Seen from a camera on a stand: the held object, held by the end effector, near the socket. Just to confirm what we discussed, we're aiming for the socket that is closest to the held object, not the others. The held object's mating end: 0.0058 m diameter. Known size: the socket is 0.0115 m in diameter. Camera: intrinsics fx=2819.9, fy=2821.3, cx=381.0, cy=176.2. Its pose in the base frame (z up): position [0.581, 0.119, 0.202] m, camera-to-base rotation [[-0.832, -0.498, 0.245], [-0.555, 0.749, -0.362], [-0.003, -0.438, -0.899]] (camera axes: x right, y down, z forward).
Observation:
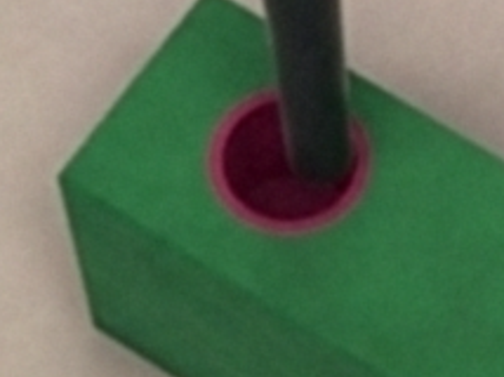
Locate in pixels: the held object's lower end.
(321, 163)
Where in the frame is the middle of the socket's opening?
(289, 159)
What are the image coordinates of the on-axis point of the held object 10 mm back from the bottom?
(314, 100)
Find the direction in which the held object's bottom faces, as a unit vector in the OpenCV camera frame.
[0.04, 0.51, 0.86]
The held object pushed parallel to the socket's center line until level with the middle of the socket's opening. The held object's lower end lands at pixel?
(322, 169)
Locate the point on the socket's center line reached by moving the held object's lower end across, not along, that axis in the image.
(288, 153)
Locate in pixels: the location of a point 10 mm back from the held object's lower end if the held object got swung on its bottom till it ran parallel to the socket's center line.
(319, 108)
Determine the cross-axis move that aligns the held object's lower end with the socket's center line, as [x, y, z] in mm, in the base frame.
[2.8, 0.7, 0.0]
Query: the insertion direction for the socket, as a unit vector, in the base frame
[0.00, 0.00, -1.00]
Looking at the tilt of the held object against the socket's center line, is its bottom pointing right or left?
right
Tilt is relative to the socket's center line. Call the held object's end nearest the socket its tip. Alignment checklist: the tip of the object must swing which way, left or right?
left
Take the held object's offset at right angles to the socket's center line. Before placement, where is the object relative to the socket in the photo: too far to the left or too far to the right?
It's too far to the right.
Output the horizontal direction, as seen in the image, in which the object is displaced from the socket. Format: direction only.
right
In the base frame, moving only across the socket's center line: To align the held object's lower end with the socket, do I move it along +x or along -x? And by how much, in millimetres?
2.8 mm +x
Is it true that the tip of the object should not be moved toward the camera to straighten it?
Yes
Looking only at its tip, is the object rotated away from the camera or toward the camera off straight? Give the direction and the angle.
Toward the camera, 5°
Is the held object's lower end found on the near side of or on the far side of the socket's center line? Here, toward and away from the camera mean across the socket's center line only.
near side
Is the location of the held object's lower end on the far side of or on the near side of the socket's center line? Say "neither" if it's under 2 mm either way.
neither
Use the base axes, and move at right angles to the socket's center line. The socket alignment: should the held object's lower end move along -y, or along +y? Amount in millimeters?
0.7 mm +y
